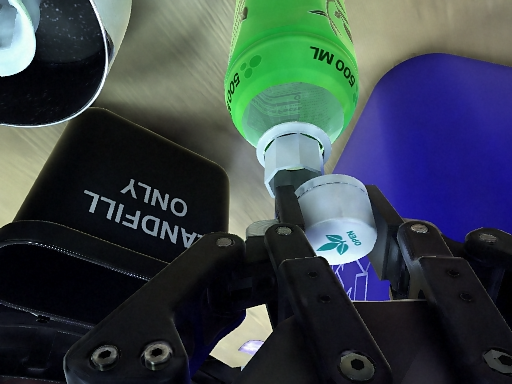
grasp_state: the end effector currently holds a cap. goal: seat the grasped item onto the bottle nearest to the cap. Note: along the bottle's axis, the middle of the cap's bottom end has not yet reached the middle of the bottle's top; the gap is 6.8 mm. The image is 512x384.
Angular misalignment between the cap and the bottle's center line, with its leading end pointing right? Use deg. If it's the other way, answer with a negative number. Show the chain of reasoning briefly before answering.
Leading end at (328, 199)
20 mm back along its center line: (336, 242)
If it were straight, that would be at (333, 243)
The difference has a component of 3.3 px right
At about 2.84 px/mm, that's 3.3 / 2.84 = 1.2 mm
Its back end leans asin(1.2 / 20) = 3° that way, so its leading end points left
So: -3
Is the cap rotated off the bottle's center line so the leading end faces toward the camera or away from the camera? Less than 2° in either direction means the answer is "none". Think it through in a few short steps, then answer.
If it were straight, the cap would be seen about 51° from end-on
It's seen about 51° from end-on
Its back end leans 51 - 51 = 0°
So: none
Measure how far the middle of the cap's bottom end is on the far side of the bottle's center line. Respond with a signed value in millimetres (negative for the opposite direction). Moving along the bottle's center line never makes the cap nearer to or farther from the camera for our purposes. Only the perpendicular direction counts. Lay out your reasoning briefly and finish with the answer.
Leading end at (328, 199), bottle at (295, 184)
Gap along the axis ≈ 6.8 mm
Pushed straight on, it lands at (327, 186)
Its miss has a component of 4.2 px away from the camera
Scale that way ≈ 1.64 px/mm
Offset = 4.2 / 1.64 = 2.6 mm
So: +2.6
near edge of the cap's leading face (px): (327, 173)
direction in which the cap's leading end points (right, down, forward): [-0.03, -0.75, 0.66]
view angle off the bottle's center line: 49°
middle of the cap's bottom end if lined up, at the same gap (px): (295, 198)
